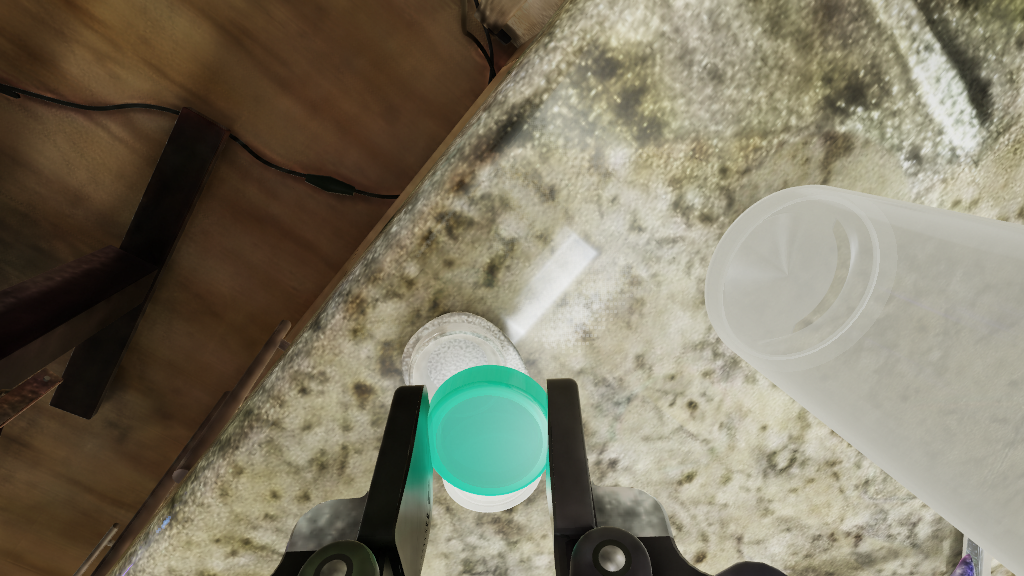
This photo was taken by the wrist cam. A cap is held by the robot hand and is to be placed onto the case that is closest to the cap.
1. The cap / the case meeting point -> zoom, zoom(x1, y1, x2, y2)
zoom(370, 270, 600, 500)
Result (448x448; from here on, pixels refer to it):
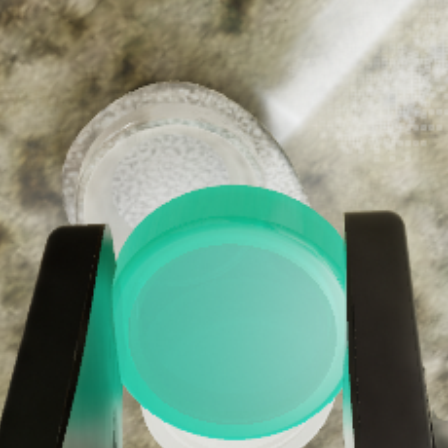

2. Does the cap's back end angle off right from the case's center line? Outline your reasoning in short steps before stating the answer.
Leading end at (235, 297)
10 mm back along its center line: (231, 344)
If it were straight, that would be at (245, 346)
The difference has a component of 13.0 px left
At about 8.7 px/mm, that's 13.0 / 8.7 = 1.5 mm
Its back end leans asin(1.5 / 10) = 9° that way, so its leading end points right
Answer: No

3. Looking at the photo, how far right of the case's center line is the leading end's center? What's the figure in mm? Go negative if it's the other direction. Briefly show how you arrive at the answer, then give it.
Leading end at (235, 297), case at (173, 205)
Gap along the axis ≈ 22.4 mm
Pushed straight on, it lands at (219, 208)
Its miss has a component of 45.2 px right
Scale that way ≈ 6.94 px/mm
Offset = 45.2 / 6.94 = 6.5 mm
Answer: 6.5

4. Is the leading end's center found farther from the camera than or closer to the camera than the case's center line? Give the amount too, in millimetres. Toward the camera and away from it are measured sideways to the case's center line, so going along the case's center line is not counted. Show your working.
Leading end at (235, 297), case at (173, 205)
Gap along the axis ≈ 22.4 mm
Pushed straight on, it lands at (219, 208)
Its miss has a component of 10.5 px farther from the camera
Scale that way ≈ 6.09 px/mm
Offset = 10.5 / 6.09 = 1.7 mm
Answer: Farther, 1.7 mm

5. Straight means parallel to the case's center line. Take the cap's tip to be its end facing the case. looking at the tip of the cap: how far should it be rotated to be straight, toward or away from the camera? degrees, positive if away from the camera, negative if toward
-3°

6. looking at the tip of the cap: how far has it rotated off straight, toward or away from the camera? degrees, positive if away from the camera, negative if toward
+3°
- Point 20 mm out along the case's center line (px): (181, 283)
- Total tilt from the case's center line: 9 deg
